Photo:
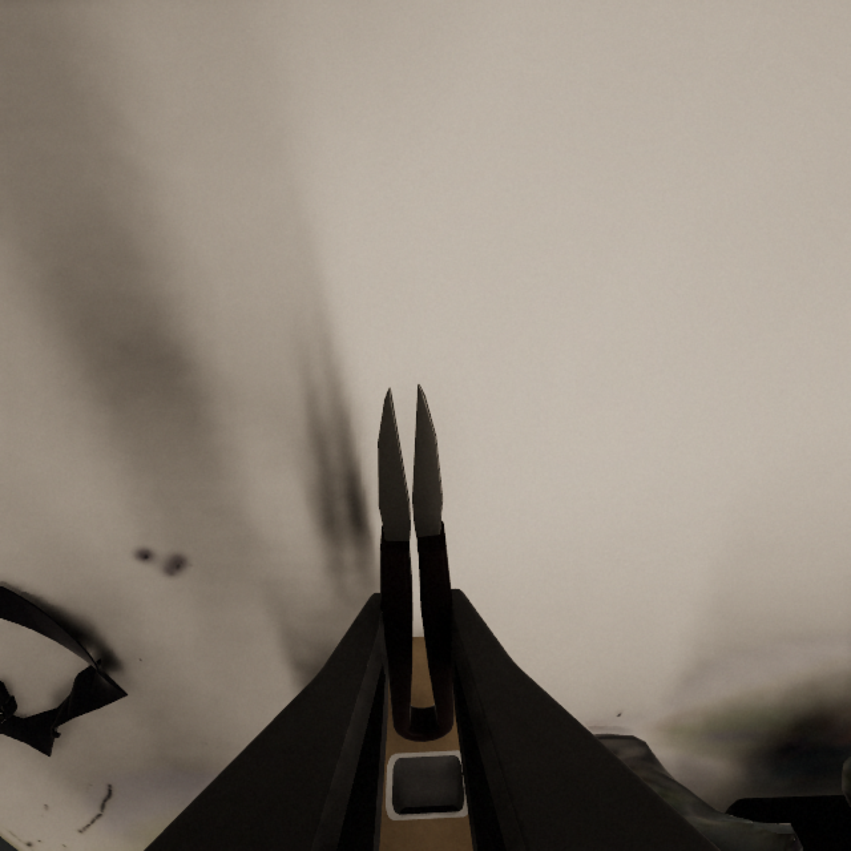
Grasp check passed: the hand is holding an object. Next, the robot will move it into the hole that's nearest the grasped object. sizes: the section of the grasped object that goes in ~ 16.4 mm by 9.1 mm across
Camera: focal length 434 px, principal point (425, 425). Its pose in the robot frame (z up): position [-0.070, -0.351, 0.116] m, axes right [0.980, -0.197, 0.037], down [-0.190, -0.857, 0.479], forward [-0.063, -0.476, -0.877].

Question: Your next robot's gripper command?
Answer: It's lined up and straight, so slide it straight in.
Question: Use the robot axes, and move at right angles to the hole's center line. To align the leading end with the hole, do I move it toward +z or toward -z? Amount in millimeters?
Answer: +z, 2 mm
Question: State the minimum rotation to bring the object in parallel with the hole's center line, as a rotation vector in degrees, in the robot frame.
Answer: [-1, 0, 0]
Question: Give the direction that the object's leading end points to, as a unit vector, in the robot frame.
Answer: [-0.17, -0.99, -0.01]
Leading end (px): (424, 728)
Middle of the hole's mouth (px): (427, 783)
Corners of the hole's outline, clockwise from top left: (393, 758), (460, 754), (465, 811), (391, 815)
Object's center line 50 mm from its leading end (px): (417, 612)
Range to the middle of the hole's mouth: 17.5 cm
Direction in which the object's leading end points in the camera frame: [0.03, 0.87, 0.49]
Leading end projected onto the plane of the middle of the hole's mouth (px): (426, 776)
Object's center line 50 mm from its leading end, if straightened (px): (418, 610)
